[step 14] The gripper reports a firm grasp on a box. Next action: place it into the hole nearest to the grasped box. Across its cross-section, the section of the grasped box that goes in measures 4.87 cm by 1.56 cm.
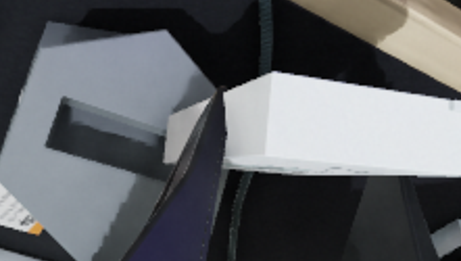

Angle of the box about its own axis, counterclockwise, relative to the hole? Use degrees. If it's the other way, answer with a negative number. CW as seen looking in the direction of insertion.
11
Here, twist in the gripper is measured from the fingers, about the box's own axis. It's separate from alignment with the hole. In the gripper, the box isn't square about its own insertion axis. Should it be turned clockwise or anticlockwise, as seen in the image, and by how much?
clockwise, 12°
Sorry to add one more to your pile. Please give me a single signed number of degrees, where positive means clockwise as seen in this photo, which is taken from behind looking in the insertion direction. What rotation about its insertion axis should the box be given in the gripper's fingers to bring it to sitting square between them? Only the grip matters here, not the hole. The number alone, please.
12
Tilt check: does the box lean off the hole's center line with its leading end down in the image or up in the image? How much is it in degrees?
down, 1°
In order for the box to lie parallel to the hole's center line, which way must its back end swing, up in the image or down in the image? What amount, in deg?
down, 1°
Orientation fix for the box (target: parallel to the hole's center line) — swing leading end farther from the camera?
no
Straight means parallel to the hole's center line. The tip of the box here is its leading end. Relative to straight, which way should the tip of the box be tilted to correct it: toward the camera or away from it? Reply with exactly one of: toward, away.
toward
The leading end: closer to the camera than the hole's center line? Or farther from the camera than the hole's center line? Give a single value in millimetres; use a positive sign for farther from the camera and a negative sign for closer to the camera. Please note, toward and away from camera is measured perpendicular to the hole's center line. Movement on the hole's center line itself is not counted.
35
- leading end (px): [235, 146]
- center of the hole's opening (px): [130, 145]
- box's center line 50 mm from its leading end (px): [300, 138]
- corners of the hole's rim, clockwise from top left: [62, 95], [206, 143], [193, 190], [44, 146]
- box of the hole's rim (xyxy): [44, 95, 206, 190]
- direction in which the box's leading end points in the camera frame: [-0.35, 0.11, 0.93]
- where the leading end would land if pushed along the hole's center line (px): [230, 147]
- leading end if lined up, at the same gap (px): [133, 144]
